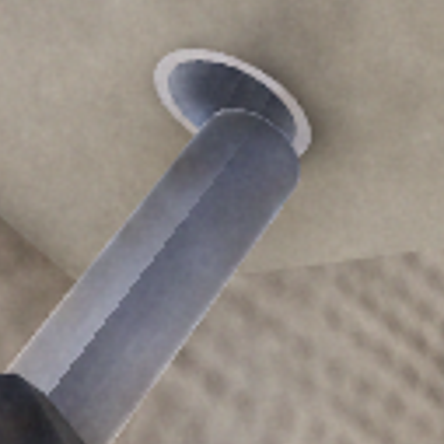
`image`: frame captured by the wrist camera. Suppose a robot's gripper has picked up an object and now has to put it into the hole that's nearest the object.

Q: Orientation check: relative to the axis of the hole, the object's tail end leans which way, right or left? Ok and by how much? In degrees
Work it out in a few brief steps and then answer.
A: Leading end at (262, 139)
20 mm back along its center line: (119, 326)
If it were straight, that would be at (154, 347)
The difference has a component of 40.6 px left
At about 13.73 px/mm, that's 40.6 / 13.73 = 3.0 mm
Its tail end leans asin(3.0 / 20) = 9° that way, so its leading end points right
Answer: 9 degrees left
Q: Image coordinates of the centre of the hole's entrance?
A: (230, 107)
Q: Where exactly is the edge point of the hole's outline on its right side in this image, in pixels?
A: (293, 141)
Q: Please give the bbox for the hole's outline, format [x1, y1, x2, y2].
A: [167, 59, 296, 153]
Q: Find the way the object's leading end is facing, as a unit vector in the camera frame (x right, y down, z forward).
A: [0.59, -0.64, 0.49]
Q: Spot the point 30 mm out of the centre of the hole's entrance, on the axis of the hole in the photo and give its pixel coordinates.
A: (54, 431)
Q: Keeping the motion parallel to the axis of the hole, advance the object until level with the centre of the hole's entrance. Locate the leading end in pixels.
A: (266, 130)
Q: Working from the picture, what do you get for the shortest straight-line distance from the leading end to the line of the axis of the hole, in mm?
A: 3.5
